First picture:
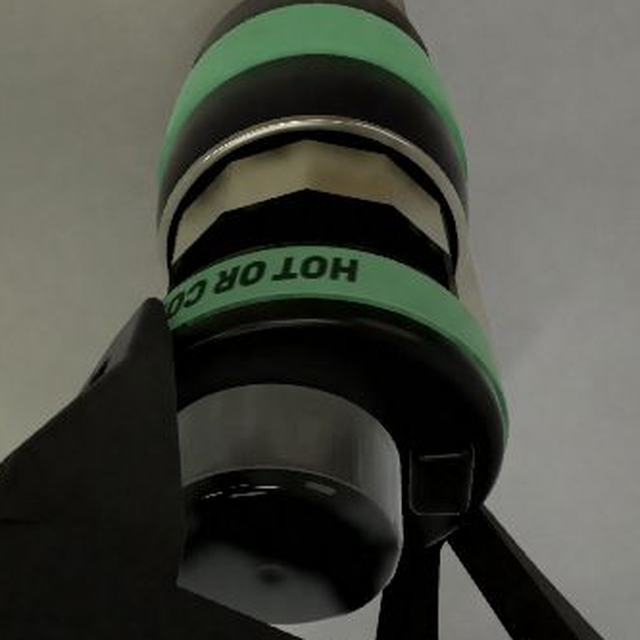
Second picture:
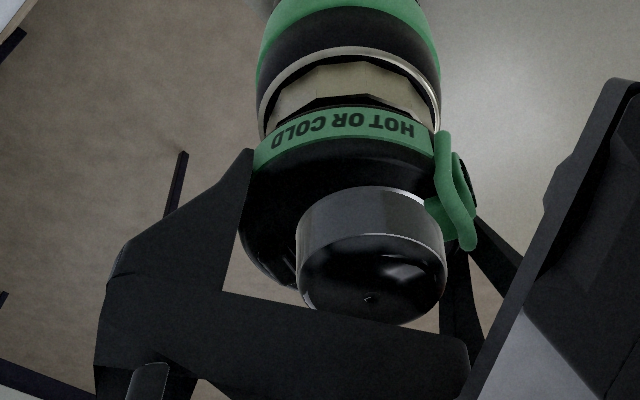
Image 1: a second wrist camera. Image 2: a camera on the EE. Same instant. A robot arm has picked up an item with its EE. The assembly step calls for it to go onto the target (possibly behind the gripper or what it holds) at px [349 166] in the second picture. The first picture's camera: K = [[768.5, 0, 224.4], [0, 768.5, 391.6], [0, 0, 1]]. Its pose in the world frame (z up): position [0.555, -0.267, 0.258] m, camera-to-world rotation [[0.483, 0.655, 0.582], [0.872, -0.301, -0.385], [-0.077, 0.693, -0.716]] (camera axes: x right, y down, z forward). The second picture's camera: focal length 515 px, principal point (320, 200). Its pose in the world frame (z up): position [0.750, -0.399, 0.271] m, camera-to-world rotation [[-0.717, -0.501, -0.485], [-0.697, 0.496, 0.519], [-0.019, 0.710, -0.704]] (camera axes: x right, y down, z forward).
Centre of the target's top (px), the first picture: (309, 323)
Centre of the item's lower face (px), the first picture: (306, 384)
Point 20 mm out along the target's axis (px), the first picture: (309, 385)
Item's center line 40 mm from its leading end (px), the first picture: (304, 543)
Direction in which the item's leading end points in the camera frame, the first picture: [0.08, -0.70, 0.71]
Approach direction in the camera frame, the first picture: [0.08, -0.69, 0.72]
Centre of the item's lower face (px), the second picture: (349, 188)
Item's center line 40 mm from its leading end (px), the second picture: (352, 281)
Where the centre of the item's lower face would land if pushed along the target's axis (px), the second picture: (348, 159)
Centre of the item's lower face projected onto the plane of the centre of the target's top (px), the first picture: (306, 336)
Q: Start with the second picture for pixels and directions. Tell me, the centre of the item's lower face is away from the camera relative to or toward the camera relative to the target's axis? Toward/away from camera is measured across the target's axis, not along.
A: Toward
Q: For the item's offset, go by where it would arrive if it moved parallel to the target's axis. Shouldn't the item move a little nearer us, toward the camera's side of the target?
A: No
